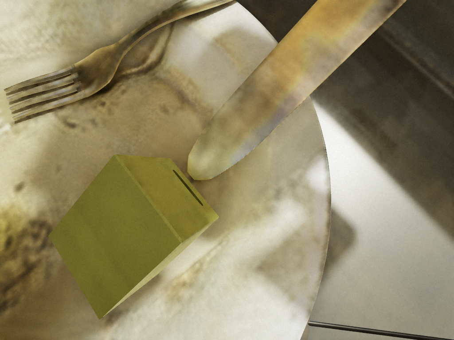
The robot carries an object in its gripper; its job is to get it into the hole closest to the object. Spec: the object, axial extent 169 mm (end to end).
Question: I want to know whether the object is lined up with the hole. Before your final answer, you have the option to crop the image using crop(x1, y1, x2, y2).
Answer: crop(80, 30, 350, 300)
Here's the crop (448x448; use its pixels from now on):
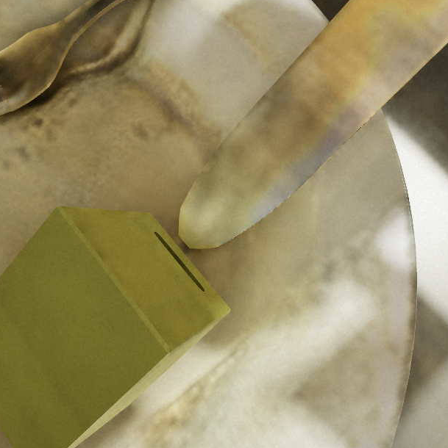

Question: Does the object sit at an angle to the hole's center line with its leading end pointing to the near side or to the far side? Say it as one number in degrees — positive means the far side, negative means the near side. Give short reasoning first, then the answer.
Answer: Leading end at (184, 241)
50 mm back along its center line: (370, 52)
If it were straight, that would be at (366, 51)
The difference has a component of 2.2 px to the near side
At about 2.12 px/mm, that's 2.2 / 2.12 = 1.0 mm
Its tail end leans asin(1.0 / 50) = 1° that way, so its leading end points to the far side
So: 1

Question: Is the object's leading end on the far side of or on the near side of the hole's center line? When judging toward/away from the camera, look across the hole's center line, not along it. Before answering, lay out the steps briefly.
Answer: Leading end at (184, 241), hole at (179, 260)
Gap along the axis ≈ 7.0 mm
Pushed straight in, it lands at (162, 263)
Its miss has a component of 12.7 px to the near side
Scale that way ≈ 1.92 px/mm
Offset = 12.7 / 1.92 = 6.6 mm
So: near side

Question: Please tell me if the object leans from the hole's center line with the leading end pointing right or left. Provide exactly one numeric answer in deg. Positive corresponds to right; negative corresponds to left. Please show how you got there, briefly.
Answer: Leading end at (184, 241)
50 mm back along its center line: (370, 52)
If it were straight, that would be at (366, 51)
The difference has a component of 3.1 px right
At about 5.68 px/mm, that's 3.1 / 5.68 = 0.5 mm
Its tail end leans asin(0.5 / 50) = 1° that way, so its leading end points left
So: -1

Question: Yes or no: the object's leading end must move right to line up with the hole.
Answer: yes

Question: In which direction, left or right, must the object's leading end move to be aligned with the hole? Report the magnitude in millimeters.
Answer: 2.2 mm right

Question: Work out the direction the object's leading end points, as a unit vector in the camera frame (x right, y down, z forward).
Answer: [-0.70, 0.67, 0.25]

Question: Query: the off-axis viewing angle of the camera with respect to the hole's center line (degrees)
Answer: 66

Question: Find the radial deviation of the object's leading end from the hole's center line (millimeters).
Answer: 7.0
